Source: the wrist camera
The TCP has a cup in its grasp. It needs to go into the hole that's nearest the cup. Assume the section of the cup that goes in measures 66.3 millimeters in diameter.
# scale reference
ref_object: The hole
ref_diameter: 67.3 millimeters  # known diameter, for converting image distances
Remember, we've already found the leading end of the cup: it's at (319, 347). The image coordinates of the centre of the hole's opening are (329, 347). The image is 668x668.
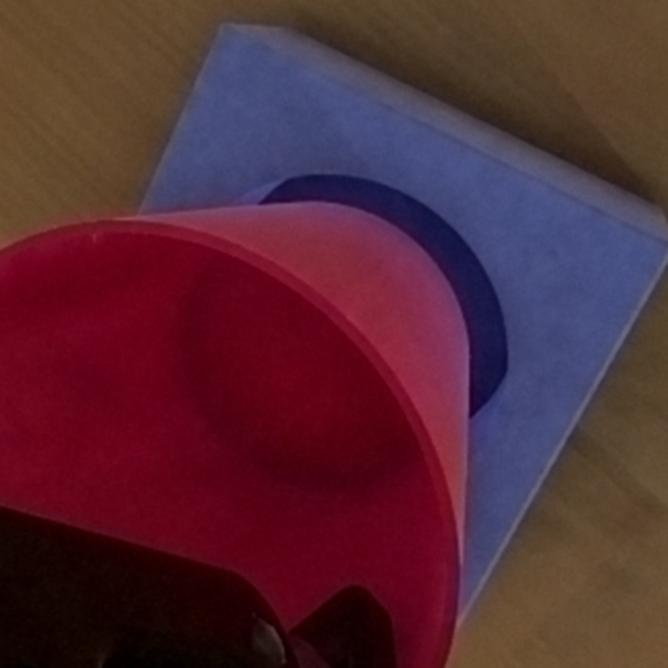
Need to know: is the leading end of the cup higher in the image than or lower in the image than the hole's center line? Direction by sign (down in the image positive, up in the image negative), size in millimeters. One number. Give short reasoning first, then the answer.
Leading end at (319, 347), hole at (329, 347)
Gap along the axis ≈ 4.0 mm
Pushed straight in, it lands at (324, 342)
Its miss has a component of 4.0 px up in the image
Scale that way ≈ 5.05 px/mm
Offset = 4.0 / 5.05 = 0.8 mm
So: -0.8
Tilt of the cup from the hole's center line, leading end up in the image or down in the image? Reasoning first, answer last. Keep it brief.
Leading end at (319, 347)
50 mm back along its center line: (232, 435)
If it were straight, that would be at (244, 428)
The difference has a component of 9.0 px down in the image
At about 6.46 px/mm, that's 9.0 / 6.46 = 1.4 mm
Its tail end leans asin(1.4 / 50) = 2° that way, so its leading end points up in the image
So: up
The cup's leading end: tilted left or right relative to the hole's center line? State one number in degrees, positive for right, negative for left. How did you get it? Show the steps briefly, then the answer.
Leading end at (319, 347)
50 mm back along its center line: (232, 435)
If it were straight, that would be at (244, 428)
The difference has a component of 12.7 px left
At about 6.42 px/mm, that's 12.7 / 6.42 = 2.0 mm
Its tail end leans asin(2.0 / 50) = 2° that way, so its leading end points right
So: 2
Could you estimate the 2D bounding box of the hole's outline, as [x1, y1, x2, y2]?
[165, 173, 508, 515]
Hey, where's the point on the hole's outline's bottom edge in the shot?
(327, 514)
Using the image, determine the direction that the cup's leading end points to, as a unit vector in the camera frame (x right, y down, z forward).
[0.35, -0.14, 0.93]
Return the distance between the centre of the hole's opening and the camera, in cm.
22.8 cm
